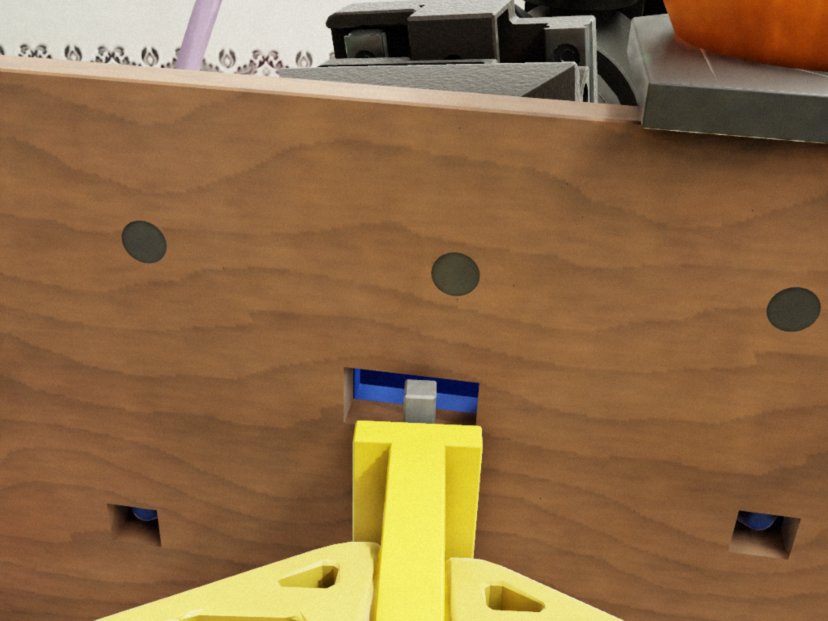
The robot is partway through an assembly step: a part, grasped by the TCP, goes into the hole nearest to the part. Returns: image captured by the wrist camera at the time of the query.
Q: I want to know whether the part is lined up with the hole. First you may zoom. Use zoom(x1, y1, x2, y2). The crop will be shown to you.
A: zoom(220, 271, 570, 621)
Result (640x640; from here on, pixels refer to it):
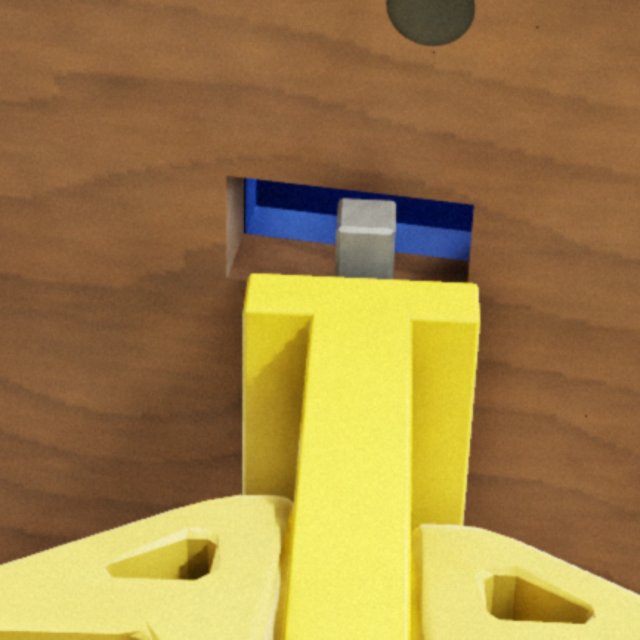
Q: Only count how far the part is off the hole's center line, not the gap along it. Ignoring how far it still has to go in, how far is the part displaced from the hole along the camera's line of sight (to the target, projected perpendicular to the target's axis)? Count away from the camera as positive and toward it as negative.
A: +1.2 mm
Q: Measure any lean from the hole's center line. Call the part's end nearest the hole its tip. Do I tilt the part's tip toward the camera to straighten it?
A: Yes.
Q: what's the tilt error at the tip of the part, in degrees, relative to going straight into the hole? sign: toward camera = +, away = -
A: -2°
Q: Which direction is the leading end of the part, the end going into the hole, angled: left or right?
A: left
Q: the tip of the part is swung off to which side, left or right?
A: left
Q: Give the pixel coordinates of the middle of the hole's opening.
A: x=347, y=242
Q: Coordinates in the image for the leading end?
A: x=363, y=290
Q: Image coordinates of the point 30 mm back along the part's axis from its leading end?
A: x=348, y=606
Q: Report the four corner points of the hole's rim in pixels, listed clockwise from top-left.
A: x=227, y=177, x=473, y=205, x=464, y=305, x=227, y=276
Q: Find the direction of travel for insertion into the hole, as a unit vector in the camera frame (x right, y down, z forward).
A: [0.16, -0.48, 0.86]
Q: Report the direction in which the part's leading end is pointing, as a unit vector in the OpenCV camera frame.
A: [0.03, -0.49, 0.87]
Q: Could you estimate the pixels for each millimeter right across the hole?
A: 13.7
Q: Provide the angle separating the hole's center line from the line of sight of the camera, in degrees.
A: 36°
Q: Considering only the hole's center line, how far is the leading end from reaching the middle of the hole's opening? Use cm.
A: 0.36 cm
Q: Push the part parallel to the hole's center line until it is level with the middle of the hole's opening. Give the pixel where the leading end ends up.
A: x=370, y=262
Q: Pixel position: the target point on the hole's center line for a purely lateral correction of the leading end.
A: x=339, y=270
